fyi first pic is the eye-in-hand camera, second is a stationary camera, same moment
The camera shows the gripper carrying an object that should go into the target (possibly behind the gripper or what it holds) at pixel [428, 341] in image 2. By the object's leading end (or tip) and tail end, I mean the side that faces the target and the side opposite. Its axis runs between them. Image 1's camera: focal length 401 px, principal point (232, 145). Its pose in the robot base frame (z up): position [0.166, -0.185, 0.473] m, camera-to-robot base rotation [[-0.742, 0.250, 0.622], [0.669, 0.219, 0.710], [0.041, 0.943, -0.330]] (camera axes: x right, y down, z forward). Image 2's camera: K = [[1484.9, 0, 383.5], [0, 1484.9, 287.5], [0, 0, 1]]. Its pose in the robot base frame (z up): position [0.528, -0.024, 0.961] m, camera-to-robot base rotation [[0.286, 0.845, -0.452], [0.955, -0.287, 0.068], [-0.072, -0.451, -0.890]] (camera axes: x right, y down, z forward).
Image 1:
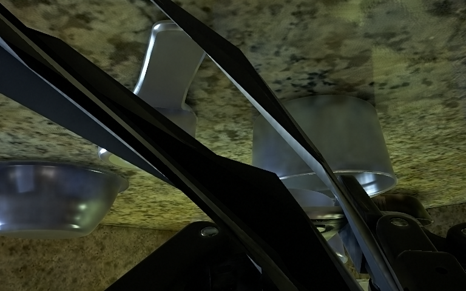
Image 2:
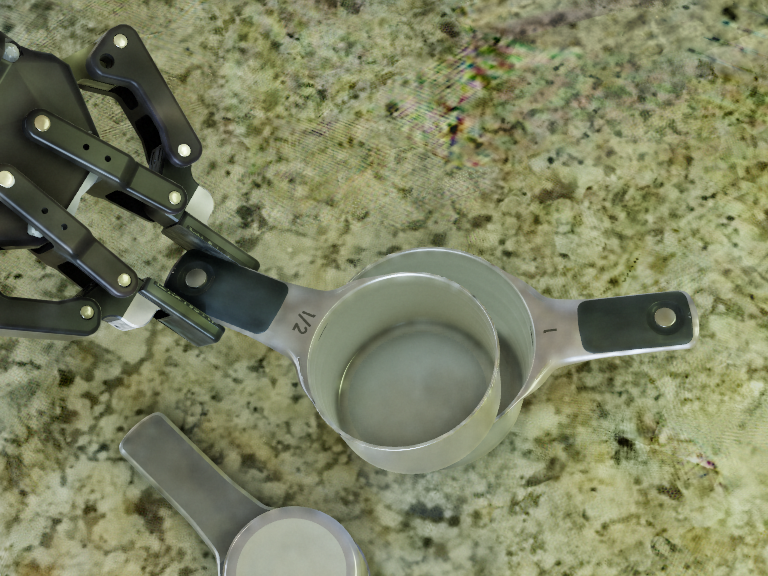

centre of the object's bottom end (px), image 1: (278, 205)
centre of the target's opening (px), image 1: (321, 191)
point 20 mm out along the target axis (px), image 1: (325, 224)
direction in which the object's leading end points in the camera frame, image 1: [-0.01, -0.90, 0.44]
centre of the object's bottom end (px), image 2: (417, 396)
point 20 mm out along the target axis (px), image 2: (426, 320)
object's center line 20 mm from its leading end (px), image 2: (408, 374)
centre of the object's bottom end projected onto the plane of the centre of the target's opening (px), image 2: (418, 402)
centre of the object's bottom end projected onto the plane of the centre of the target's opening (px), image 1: (277, 195)
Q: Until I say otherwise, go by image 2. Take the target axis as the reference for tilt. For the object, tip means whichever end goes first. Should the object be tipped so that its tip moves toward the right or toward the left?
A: Its tip should move toward the left.
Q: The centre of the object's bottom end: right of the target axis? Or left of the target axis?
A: left
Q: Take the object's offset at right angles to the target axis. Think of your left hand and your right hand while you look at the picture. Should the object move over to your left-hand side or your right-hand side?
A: It should move over to the right-hand side.
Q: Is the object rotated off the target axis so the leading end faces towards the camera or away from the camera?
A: towards
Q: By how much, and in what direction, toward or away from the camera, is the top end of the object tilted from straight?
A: 2° away from the camera
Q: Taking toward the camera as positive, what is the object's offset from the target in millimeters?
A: 25 mm
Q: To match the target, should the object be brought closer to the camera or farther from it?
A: Farther
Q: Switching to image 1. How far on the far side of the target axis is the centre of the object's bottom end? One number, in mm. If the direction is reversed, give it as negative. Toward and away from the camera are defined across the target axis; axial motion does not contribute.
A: +3
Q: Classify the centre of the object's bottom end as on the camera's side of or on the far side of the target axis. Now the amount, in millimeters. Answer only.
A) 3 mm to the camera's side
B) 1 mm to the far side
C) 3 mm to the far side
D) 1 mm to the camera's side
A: C
